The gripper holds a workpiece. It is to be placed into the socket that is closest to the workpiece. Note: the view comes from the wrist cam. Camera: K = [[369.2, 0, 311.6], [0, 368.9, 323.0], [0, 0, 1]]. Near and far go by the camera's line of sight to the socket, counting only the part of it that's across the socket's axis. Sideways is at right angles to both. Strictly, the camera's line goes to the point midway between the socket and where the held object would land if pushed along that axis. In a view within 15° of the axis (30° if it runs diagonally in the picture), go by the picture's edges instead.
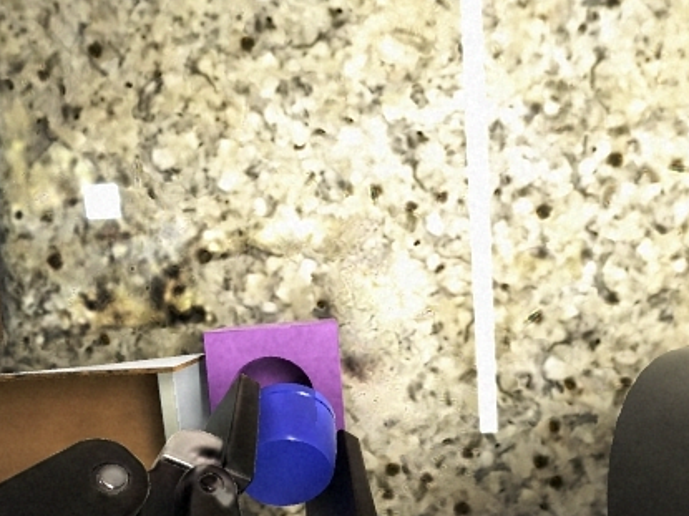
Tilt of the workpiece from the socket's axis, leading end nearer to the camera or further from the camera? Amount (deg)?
nearer, 18 degrees
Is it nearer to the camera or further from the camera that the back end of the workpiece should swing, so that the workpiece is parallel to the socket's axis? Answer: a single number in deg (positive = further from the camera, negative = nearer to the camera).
-18
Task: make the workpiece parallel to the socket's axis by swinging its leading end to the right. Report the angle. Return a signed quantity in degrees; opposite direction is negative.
13
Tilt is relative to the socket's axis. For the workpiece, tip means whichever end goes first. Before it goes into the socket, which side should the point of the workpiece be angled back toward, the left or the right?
It should be angled back toward the right.
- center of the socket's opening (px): (271, 399)
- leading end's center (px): (285, 421)
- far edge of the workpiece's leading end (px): (266, 455)
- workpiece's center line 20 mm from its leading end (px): (285, 470)
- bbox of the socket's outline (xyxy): [227, 356, 314, 440]
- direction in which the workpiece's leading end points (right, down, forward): [-0.06, -0.43, 0.90]
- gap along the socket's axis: 20 mm
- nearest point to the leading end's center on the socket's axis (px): (262, 415)
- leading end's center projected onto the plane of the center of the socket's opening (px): (291, 404)
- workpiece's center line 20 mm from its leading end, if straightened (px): (277, 445)
